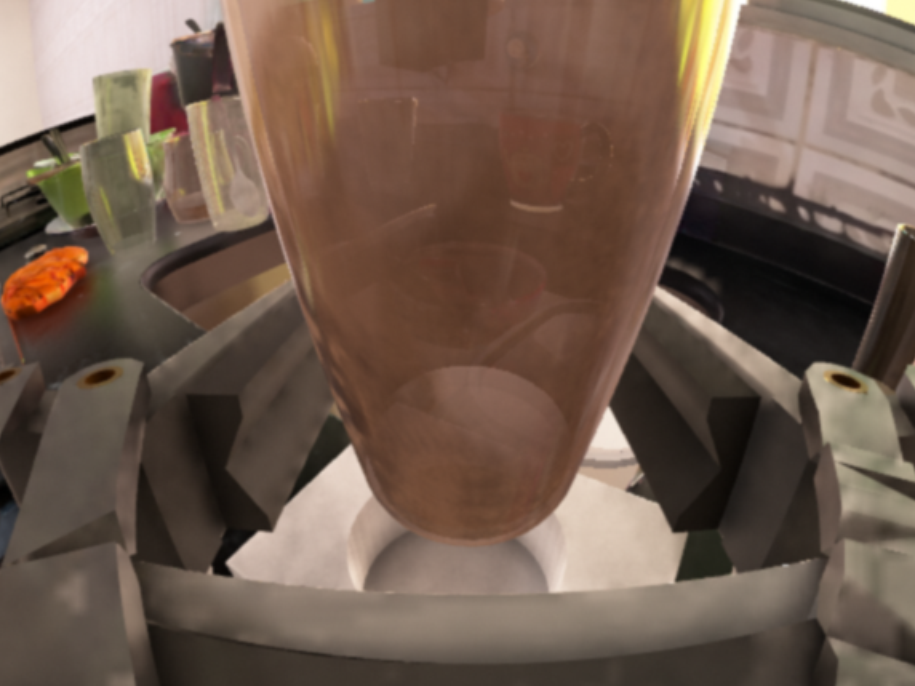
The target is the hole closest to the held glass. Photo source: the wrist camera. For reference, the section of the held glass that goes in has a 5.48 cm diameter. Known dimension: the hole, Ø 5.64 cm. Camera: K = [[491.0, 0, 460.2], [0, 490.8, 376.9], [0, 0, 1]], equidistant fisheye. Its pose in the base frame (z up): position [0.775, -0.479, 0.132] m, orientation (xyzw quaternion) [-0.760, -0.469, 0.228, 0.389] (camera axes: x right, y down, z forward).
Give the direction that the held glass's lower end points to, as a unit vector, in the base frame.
[-0.14, 0.09, -0.99]

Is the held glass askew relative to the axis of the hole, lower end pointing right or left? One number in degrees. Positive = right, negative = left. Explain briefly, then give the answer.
Lower end at (469, 454)
50 mm back along its center line: (474, 283)
If it were straight, that would be at (477, 262)
The difference has a component of 2.7 px left
At about 5.6 px/mm, that's 2.7 / 5.6 = 0.5 mm
Its upper end leans asin(0.5 / 50) = 1° that way, so its lower end points right
=> 1

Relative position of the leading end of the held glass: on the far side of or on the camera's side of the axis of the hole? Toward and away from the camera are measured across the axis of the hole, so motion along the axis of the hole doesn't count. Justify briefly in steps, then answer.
Lower end at (469, 454), hole at (457, 543)
Gap along the axis ≈ 20.0 mm
Pushed straight in, it lands at (467, 505)
Its miss has a component of 38.6 px away from the camera
Scale that way ≈ 3.0 px/mm
Offset = 38.6 / 3.0 = 12.9 mm
=> Far side

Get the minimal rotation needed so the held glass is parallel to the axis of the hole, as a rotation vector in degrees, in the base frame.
[-5, -8, 0]

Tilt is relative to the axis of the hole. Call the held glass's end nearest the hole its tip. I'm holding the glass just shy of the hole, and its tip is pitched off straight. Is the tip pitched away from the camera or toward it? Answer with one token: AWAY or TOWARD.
AWAY

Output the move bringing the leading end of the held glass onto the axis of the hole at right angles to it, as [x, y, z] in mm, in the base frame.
[10.1, -8.3, 0.0]

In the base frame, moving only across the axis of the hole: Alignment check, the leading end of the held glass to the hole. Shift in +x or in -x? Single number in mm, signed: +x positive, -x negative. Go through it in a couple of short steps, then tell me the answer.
Move right ≈ -2.3 mm, along [0.48, 0.87, 0.00]
Move away from the camera ≈ -12.9 mm, along [-0.87, 0.48, 0.00]
x: -2.3 × 0.48 + -12.9 × -0.87 = 10.1 mm
=> 10.1
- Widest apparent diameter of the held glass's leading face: 205 px
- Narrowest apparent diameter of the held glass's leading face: 168 px
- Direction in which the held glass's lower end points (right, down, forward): [0.00, 0.70, 0.72]
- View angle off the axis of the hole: 34°
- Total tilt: 9°
